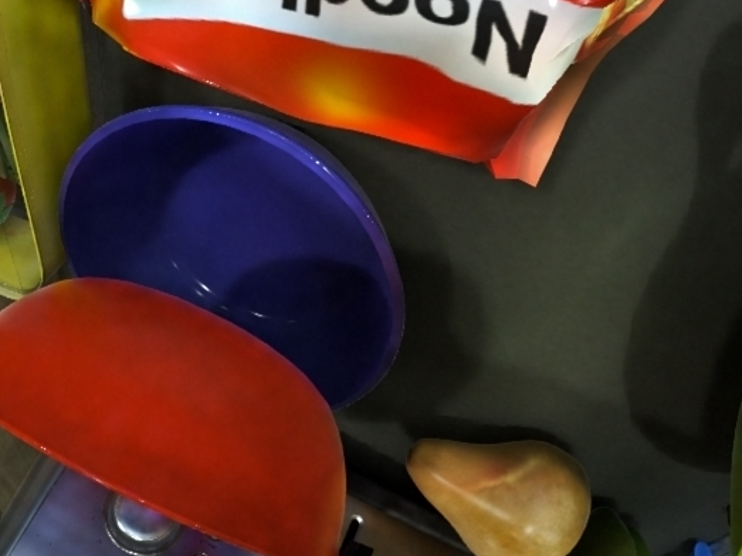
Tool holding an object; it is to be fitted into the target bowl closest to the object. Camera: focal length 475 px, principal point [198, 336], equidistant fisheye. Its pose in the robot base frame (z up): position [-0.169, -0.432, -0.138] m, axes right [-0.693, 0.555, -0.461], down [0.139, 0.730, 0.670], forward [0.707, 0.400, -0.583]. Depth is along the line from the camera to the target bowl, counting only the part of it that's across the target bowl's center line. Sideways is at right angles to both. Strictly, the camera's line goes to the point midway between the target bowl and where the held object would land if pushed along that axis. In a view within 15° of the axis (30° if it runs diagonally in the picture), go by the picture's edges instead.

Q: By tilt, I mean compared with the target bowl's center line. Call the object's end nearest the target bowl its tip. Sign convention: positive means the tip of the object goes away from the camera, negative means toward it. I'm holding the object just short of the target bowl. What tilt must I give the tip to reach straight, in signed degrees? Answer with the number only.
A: 19.0
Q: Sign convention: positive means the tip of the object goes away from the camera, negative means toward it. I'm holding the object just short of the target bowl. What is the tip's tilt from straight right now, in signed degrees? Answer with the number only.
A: -19.0
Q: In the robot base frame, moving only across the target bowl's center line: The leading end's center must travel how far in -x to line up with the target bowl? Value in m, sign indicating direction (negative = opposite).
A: -0.0033
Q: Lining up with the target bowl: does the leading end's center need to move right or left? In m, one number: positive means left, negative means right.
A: 0.0081
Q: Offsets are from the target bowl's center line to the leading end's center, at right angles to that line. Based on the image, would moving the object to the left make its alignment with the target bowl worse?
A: No
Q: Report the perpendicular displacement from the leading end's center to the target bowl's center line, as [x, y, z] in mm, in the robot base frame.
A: [3.3, -7.4, 0.0]
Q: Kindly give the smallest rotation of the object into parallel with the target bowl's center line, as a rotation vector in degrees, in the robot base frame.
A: [16, -13, 0]
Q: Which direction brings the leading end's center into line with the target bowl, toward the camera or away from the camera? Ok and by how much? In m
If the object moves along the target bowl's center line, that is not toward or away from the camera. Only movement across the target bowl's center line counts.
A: toward, 0.0007 m
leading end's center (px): [195, 351]
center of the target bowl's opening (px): [208, 293]
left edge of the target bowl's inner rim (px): [64, 195]
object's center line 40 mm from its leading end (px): [142, 458]
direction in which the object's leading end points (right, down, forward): [0.43, -0.86, 0.28]
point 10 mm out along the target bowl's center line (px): [195, 311]
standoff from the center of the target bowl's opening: 0.0233 m
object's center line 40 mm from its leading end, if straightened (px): [133, 444]
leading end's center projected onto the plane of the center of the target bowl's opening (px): [225, 307]
